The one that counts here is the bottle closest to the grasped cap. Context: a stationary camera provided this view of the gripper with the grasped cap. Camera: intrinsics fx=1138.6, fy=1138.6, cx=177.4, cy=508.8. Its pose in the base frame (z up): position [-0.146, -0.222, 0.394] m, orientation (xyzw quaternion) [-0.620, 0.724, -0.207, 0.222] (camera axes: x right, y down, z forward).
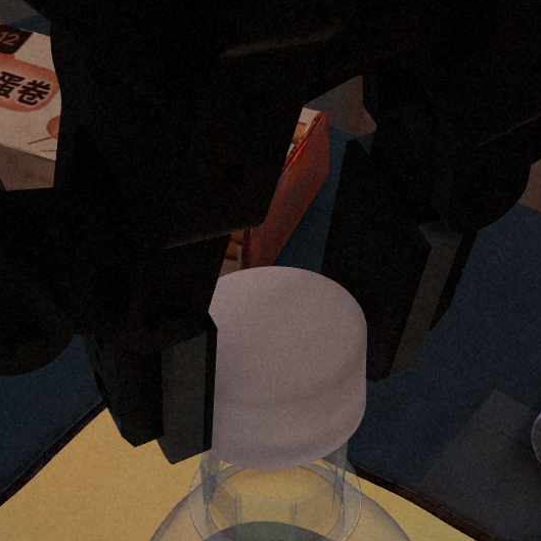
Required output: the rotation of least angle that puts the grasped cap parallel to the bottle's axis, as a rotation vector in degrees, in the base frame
[2, -4, 0]
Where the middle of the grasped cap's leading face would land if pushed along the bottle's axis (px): [271, 425]
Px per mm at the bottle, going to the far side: 4.5
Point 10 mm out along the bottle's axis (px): [274, 408]

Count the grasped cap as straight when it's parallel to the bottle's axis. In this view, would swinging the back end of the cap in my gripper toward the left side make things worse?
Yes

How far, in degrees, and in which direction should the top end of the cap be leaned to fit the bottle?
2° to the right
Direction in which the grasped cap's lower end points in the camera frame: [0.10, 0.63, 0.77]
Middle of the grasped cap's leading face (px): [271, 400]
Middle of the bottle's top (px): [274, 445]

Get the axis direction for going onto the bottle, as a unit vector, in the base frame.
[0.00, 0.00, -1.00]

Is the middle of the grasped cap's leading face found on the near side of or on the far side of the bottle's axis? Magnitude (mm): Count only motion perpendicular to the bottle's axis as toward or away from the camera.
Far side, 4.5 mm

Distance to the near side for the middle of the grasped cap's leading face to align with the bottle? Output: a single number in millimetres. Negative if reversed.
4.5

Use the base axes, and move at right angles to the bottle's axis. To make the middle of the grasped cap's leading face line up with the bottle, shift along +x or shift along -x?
-x

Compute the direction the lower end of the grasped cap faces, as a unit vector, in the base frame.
[-0.08, -0.03, -1.00]
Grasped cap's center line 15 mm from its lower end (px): [268, 335]
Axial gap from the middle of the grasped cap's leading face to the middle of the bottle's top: 6.9 mm

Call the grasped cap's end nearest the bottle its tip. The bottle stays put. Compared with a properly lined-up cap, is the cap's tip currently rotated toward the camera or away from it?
The tip is rotated 4° toward the camera.
